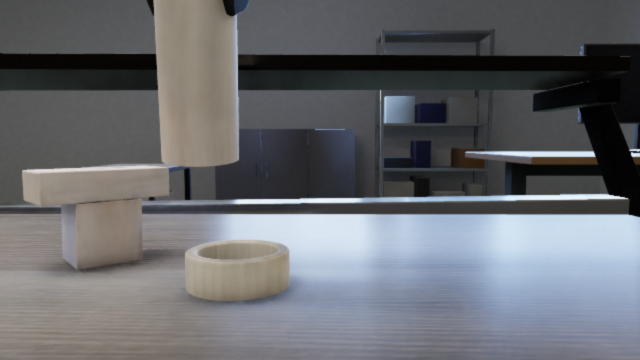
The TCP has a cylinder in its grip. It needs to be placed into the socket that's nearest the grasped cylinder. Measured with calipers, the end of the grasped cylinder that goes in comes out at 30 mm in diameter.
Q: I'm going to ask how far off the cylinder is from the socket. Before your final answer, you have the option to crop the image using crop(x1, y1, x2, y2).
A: crop(30, 0, 380, 350)
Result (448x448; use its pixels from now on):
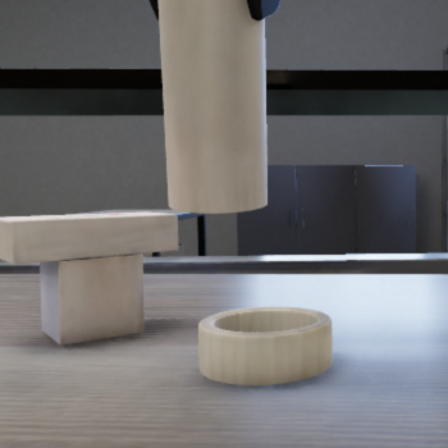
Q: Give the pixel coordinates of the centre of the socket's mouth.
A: (266,318)
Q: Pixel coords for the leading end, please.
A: (219,204)
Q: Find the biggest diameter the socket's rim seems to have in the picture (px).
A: 106
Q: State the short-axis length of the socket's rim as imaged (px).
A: 23
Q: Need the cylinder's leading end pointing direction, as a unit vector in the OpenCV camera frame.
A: [-0.02, 0.97, 0.22]
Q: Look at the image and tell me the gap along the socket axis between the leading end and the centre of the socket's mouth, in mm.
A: 37.2
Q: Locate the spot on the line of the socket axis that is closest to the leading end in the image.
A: (264,203)
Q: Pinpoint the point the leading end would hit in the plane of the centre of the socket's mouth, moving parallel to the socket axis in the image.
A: (221,321)
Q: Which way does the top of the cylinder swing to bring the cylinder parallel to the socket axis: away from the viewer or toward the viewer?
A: Away
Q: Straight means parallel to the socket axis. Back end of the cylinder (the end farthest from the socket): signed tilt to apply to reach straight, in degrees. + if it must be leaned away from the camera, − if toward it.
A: 8°
